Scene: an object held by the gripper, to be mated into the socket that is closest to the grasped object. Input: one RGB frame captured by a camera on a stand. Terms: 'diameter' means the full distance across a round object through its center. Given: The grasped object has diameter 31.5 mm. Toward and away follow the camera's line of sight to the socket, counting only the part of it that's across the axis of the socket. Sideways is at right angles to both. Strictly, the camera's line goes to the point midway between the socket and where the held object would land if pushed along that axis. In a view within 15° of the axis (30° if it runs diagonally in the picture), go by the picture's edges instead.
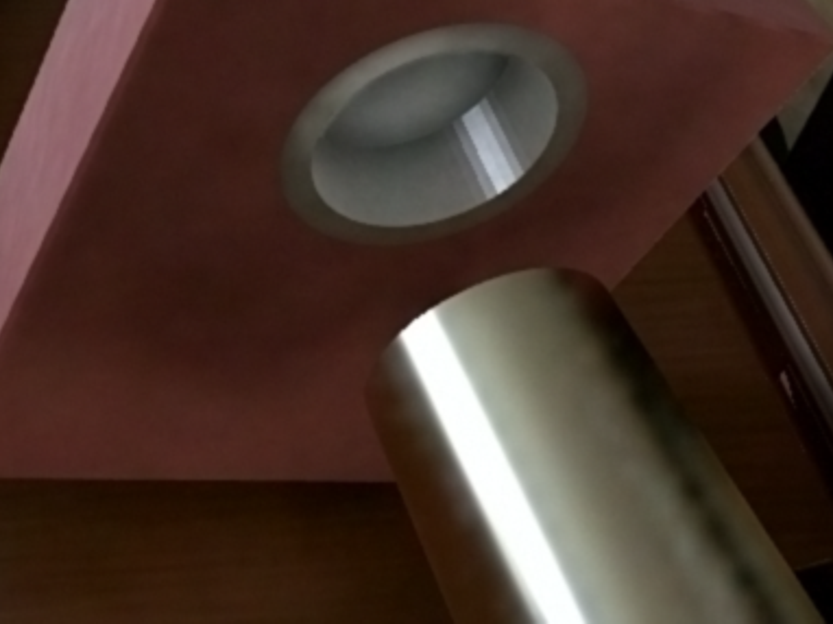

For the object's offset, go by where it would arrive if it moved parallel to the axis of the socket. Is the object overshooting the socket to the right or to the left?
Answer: left
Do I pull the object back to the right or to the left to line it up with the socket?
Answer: right
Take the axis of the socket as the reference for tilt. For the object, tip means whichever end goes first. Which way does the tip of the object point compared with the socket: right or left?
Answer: Left
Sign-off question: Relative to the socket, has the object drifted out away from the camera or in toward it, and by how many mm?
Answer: Out away from the camera, 9.3 mm
